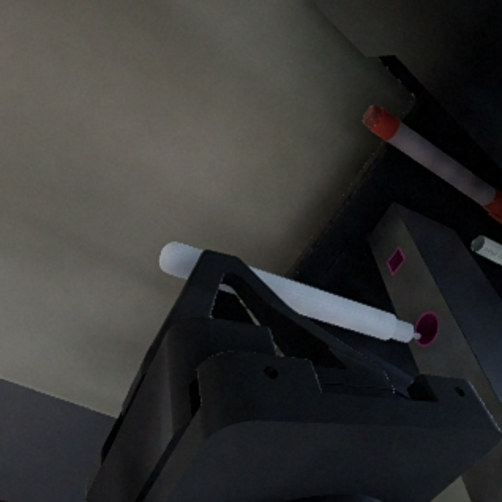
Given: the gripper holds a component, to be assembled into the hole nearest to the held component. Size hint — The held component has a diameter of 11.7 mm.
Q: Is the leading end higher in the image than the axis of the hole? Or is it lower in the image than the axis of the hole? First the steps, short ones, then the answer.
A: Leading end at (420, 337), hole at (426, 328)
Gap along the axis ≈ 3.8 mm
Pushed straight in, it lands at (426, 339)
Its miss has a component of 9.7 px toward the bottom of the picture
Scale that way ≈ 2.16 px/mm
Offset = 9.7 / 2.16 = 4.5 mm
Answer: Lower
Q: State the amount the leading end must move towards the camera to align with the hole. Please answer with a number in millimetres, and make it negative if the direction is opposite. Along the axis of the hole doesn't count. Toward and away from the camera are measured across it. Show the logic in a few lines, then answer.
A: Leading end at (420, 337), hole at (426, 328)
Gap along the axis ≈ 3.8 mm
Pushed straight in, it lands at (426, 339)
Its miss has a component of 2.9 px nearer to the camera
Scale that way ≈ 1.38 px/mm
Offset = 2.9 / 1.38 = 2.1 mm
Answer: -2.1
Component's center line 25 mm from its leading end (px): (375, 322)
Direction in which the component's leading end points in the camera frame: [0.86, 0.31, 0.41]
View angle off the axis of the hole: 51°
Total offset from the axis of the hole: 4.9 mm
